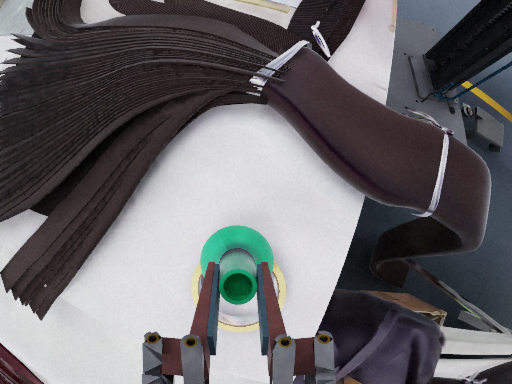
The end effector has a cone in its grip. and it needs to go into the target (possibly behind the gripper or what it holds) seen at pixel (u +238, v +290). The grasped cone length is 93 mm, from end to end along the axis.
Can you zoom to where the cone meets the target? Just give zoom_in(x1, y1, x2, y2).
zoom_in(140, 140, 370, 370)
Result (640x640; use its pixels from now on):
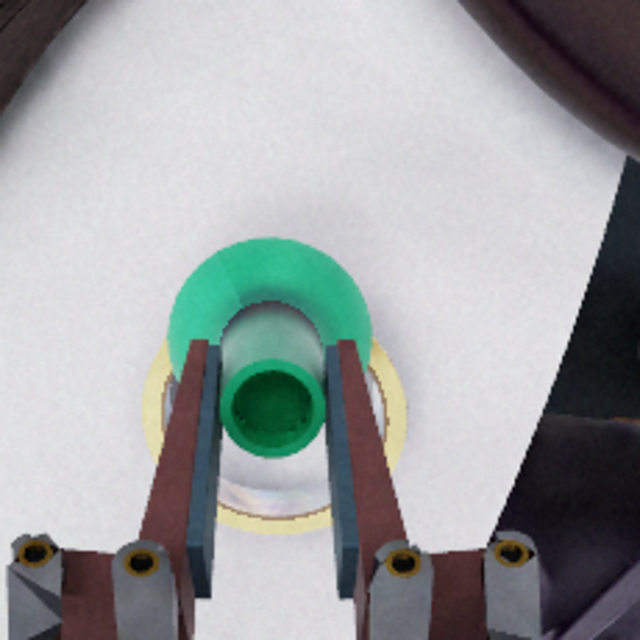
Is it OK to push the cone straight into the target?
Not yet. Tilt the cone's tail end 4 deg left, pivoting on its leading end. Move the cone 32.2 mm down in the image. Then slide it straight in.
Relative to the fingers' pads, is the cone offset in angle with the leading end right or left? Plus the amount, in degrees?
1 deg left
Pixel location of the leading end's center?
(269, 338)
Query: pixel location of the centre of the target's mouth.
(273, 420)
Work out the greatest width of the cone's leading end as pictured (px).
203
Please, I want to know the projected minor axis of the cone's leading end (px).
196
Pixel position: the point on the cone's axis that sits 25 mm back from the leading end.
(270, 353)
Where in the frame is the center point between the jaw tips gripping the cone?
(273, 379)
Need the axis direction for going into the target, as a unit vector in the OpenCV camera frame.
[-0.02, 0.08, 1.00]
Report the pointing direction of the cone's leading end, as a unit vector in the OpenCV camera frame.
[-0.08, 0.07, 0.99]
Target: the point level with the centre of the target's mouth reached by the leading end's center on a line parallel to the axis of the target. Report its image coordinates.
(271, 333)
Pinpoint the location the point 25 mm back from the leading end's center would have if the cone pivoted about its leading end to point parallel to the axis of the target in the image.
(265, 353)
